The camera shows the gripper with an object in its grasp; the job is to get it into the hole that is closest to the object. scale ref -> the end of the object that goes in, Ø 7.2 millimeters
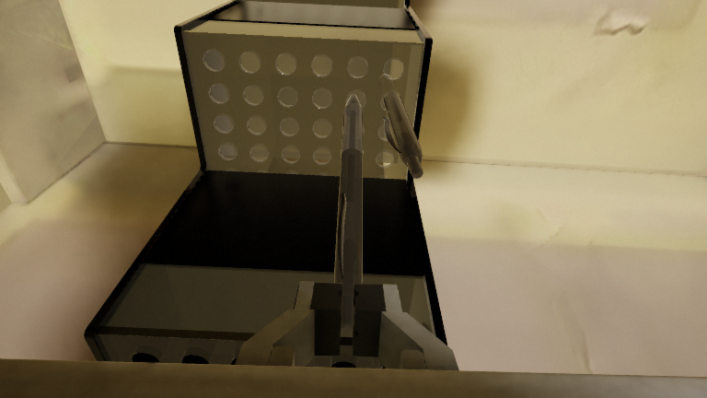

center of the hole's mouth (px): [356, 101]
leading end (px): [353, 95]
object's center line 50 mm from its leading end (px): [352, 150]
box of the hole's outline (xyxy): [347, 92, 365, 109]
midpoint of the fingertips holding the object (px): [347, 297]
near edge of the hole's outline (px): [356, 91]
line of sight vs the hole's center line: 20 degrees
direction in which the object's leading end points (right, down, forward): [0.02, -0.72, 0.69]
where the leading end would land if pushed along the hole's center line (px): [353, 94]
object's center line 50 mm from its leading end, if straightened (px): [350, 132]

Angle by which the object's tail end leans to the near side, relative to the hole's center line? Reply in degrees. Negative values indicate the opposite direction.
-12

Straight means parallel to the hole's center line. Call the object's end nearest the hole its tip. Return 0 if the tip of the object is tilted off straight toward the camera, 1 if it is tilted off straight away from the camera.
0

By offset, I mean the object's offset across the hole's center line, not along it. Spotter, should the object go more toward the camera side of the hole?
No

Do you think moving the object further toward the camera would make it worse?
Yes

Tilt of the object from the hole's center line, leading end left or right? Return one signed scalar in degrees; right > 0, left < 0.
-1
